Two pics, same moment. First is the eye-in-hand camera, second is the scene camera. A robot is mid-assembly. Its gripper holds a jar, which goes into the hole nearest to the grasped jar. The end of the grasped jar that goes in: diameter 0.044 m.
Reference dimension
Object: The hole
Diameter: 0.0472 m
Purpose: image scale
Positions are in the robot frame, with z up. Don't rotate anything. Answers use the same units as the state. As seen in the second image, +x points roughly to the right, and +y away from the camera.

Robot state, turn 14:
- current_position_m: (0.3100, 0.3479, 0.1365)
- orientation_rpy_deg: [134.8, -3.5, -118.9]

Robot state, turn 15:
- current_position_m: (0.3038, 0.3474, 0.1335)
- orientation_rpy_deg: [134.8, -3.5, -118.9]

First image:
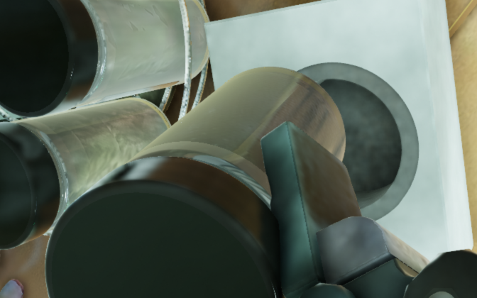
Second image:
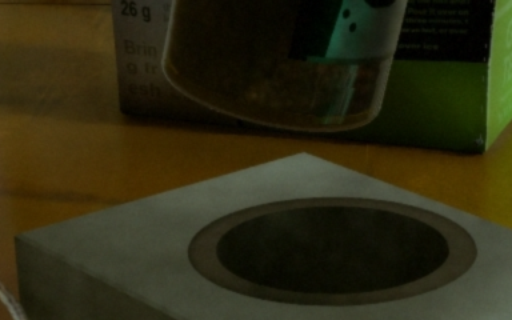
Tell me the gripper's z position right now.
0.1335

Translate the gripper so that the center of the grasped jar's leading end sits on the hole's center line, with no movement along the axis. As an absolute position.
(0.3154, 0.3424, 0.1335)

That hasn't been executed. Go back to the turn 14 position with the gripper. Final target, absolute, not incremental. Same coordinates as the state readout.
(0.3100, 0.3479, 0.1365)
